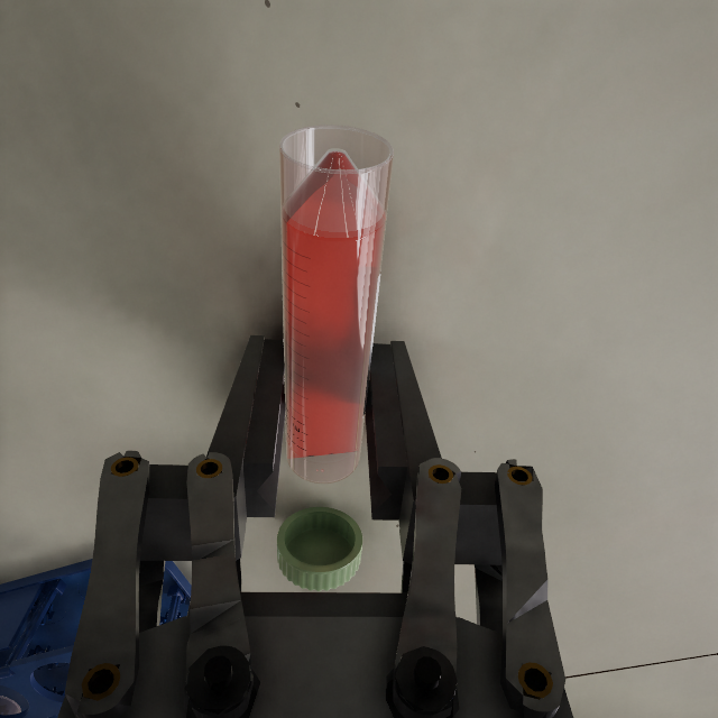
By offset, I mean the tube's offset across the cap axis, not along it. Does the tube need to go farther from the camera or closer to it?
Closer to the camera, by 4 mm.
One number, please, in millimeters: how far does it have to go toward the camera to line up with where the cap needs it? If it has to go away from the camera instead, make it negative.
+4 mm
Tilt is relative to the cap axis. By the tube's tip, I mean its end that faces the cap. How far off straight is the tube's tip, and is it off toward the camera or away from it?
12.5°, away from the camera
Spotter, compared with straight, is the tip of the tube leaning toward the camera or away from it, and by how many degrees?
Away from the camera, 12.5°
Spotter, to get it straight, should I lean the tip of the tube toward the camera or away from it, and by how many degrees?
Toward the camera, 12.5°
